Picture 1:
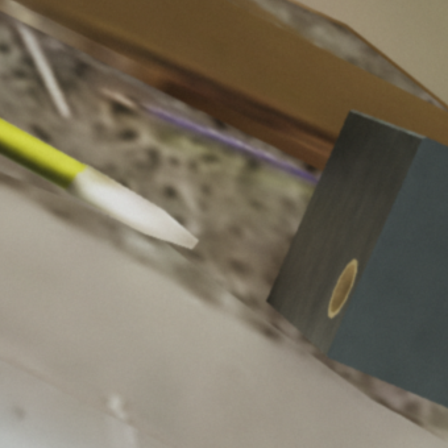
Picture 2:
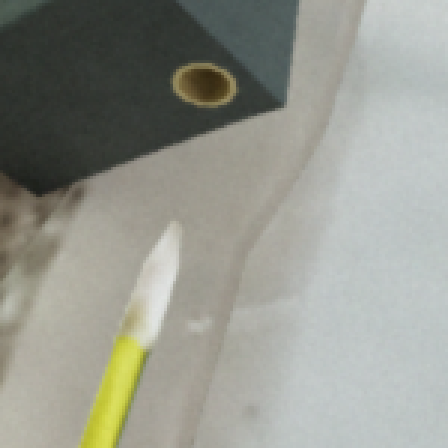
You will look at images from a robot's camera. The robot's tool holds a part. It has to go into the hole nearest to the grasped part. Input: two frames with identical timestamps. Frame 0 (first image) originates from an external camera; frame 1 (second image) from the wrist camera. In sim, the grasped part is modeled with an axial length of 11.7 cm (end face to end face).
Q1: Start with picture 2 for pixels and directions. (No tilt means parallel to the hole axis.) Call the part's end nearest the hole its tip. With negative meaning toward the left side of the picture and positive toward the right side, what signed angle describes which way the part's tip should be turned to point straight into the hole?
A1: -7.3°

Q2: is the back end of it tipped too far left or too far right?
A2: left

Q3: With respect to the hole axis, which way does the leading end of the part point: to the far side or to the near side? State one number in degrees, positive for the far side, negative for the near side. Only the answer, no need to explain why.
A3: +0.7

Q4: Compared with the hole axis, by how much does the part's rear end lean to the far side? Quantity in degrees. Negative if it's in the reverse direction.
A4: -0.7

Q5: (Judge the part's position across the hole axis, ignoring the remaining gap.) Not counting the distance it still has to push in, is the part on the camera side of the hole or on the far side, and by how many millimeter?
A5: On the far side, 4.9 mm.
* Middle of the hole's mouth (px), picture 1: (342, 288)
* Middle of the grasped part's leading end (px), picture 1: (195, 244)
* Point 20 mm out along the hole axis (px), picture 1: (241, 245)
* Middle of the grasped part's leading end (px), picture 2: (176, 224)
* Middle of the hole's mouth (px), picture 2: (204, 85)
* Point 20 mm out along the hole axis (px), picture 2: (186, 175)
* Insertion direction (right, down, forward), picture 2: [0.17, -0.94, 0.30]
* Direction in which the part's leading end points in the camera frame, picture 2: [0.30, -0.90, 0.31]
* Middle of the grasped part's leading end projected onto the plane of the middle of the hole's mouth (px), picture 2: (200, 101)
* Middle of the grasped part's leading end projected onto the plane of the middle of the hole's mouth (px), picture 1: (331, 302)

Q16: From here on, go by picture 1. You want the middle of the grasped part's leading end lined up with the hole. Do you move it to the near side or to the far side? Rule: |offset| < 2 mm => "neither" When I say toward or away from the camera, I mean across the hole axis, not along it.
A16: Near side
